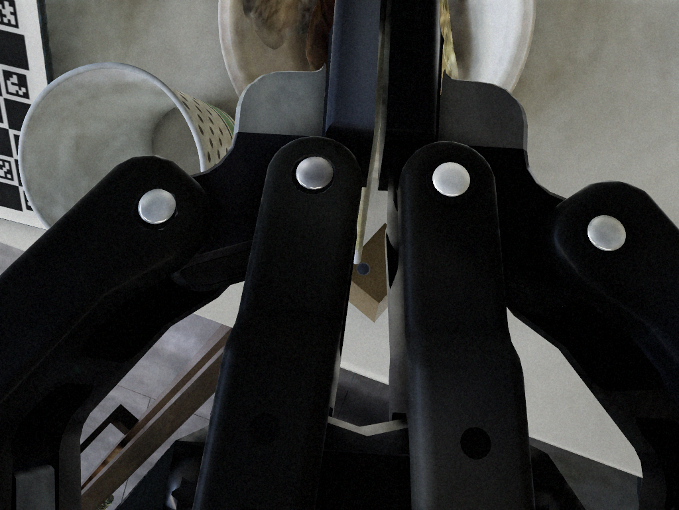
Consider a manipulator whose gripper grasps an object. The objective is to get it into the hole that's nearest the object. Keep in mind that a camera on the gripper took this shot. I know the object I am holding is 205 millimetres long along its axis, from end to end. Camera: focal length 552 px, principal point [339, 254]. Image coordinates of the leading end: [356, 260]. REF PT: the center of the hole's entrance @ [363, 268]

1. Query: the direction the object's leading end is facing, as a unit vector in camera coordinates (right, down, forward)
[0.00, 0.27, 0.96]
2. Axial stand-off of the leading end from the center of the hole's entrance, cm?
2.07 cm
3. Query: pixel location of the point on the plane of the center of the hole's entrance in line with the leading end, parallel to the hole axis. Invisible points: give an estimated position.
[355, 274]
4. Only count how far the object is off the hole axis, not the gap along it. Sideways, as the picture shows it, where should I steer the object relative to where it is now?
Further right
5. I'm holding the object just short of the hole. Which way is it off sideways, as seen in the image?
Left.
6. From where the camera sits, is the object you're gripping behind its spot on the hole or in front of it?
In front
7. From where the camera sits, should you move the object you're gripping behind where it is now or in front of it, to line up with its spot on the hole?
Behind
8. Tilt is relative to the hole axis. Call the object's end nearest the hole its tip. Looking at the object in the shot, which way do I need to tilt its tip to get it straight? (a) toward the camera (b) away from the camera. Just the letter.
a
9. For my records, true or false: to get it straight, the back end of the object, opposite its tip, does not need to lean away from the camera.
False
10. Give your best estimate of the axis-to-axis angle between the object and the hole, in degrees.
6 degrees
